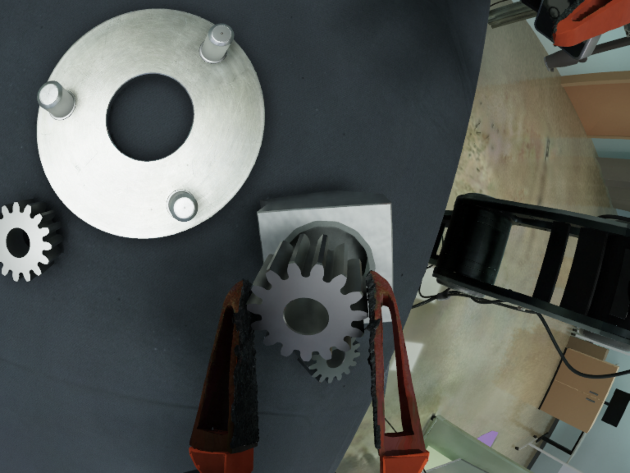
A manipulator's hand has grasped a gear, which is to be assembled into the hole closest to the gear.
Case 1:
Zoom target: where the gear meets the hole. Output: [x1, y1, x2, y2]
[190, 150, 380, 340]
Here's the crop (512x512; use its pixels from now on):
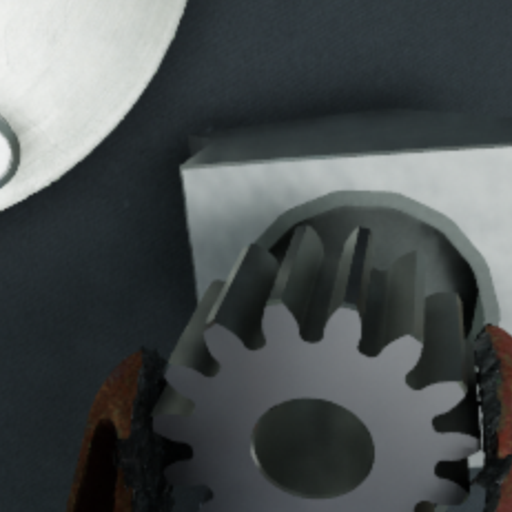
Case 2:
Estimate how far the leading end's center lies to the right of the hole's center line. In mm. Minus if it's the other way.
-4.2
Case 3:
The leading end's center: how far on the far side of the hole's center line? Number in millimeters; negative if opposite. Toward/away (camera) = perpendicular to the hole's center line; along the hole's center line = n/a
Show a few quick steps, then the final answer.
Leading end at x=332, y=353, hole at x=363, y=322
Gap along the axis ≈ 27.4 mm
Pushed straight in, it lands at x=345, y=294
Its miss has a component of 23.9 px nearer to the camera
Scale that way ≈ 5.17 px/mm
Offset = 23.9 / 5.17 = 4.6 mm
So: -4.6
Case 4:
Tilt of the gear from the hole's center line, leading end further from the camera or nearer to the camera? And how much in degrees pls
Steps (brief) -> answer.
Leading end at x=332, y=353
20 mm back along its center line: x=316, y=427
If it were straight, that would be at x=319, y=413
The difference has a component of 15.3 px further from the camera
At about 6.72 px/mm, that's 15.3 / 6.72 = 2.3 mm
Its tail end leans asin(2.3 / 20) = 7° that way, so its leading end points nearer to the camera
So: Nearer, 7°
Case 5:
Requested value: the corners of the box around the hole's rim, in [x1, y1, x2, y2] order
[244, 205, 483, 427]
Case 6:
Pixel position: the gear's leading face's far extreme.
x=314, y=464
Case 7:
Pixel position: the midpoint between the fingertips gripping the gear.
x=323, y=354
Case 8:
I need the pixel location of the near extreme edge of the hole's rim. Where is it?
x=384, y=206
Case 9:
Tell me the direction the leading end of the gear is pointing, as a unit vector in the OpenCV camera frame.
[0.10, -0.36, 0.93]
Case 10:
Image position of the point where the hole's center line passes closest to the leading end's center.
x=354, y=385
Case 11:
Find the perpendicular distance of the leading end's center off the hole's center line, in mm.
6.3 mm
